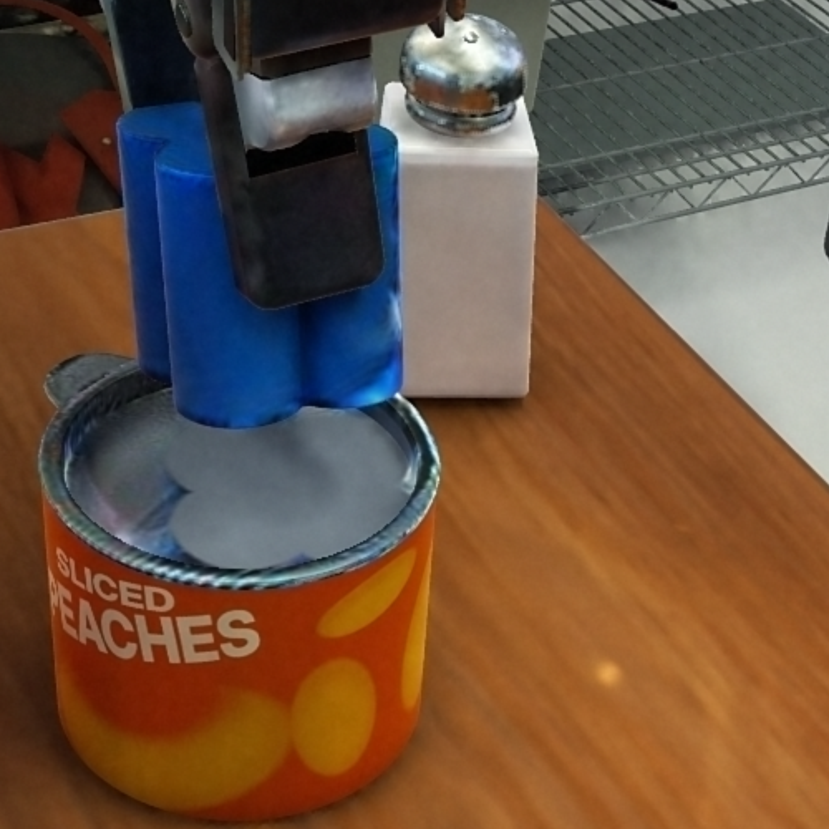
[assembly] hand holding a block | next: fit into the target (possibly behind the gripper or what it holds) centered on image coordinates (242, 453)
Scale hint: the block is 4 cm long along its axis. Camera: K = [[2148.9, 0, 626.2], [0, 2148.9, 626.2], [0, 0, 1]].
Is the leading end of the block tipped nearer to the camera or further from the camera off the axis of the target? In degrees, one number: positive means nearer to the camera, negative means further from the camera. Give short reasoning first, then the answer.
If it were straight, the block would be seen about 55° from end-on
It's seen about 66° from end-on
Its upper end leans 66 - 55 = 11° further from the camera, so its leading end points nearer to the camera
=> 11
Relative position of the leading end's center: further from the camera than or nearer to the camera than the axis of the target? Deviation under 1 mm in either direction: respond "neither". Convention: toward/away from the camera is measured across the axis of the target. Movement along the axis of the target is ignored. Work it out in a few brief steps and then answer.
Leading end at (270, 373), target at (242, 453)
Gap along the axis ≈ 14.9 mm
Pushed straight in, it lands at (269, 448)
Its miss has a component of 6.3 px further from the camera
Scale that way ≈ 3.68 px/mm
Offset = 6.3 / 3.68 = 1.7 mm
=> Further
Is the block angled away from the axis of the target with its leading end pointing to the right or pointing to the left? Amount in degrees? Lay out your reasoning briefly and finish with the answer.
Leading end at (270, 373)
10 mm back along its center line: (267, 314)
If it were straight, that would be at (271, 320)
The difference has a component of 4.0 px to the left
At about 6.45 px/mm, that's 4.0 / 6.45 = 0.6 mm
Its upper end leans asin(0.6 / 10) = 3° that way, so its leading end points to the right
=> Right, 3°
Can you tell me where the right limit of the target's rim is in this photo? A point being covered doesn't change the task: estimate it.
(420, 457)
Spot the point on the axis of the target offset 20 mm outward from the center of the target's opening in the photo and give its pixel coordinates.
(243, 352)
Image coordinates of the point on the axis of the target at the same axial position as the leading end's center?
(243, 378)
